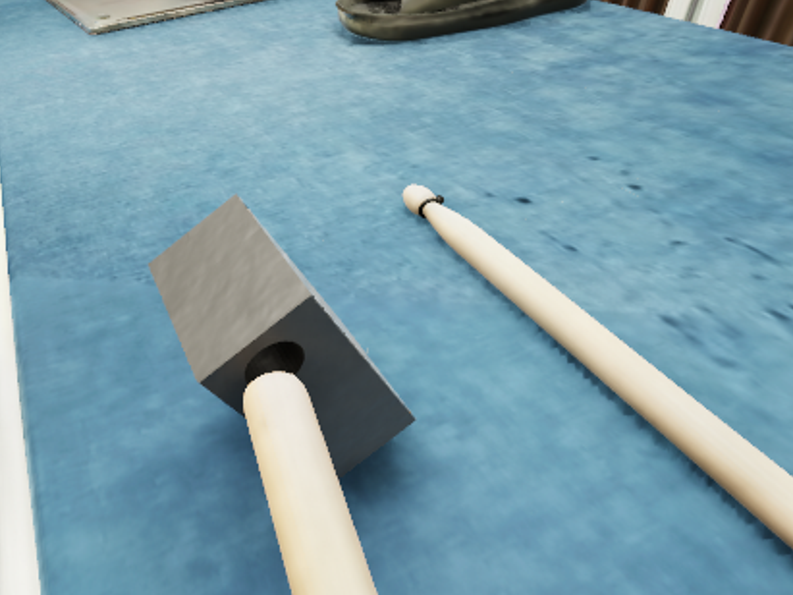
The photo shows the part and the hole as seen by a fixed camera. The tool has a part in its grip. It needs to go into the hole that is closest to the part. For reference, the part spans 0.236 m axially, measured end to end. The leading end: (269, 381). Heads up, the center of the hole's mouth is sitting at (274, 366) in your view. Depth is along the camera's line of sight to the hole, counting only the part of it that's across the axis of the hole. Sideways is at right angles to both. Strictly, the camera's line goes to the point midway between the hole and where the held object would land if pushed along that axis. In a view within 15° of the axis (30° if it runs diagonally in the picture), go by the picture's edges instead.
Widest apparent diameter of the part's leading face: 53 px
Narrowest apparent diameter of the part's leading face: 24 px
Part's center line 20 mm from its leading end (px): (293, 467)
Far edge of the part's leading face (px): (276, 391)
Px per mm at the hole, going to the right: 4.1
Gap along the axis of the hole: 5.9 mm
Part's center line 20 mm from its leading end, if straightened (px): (308, 452)
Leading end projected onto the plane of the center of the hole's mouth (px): (259, 363)
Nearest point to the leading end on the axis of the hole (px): (285, 384)

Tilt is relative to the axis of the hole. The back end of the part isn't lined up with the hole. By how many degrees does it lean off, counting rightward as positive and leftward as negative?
-12°

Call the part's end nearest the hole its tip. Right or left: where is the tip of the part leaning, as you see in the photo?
right

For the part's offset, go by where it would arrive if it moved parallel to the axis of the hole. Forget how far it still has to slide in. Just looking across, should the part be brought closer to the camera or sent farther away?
farther away

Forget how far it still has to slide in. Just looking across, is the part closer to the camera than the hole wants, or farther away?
closer

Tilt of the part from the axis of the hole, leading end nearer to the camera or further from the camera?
Nearer

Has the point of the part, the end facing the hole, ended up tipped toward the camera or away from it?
Toward the camera
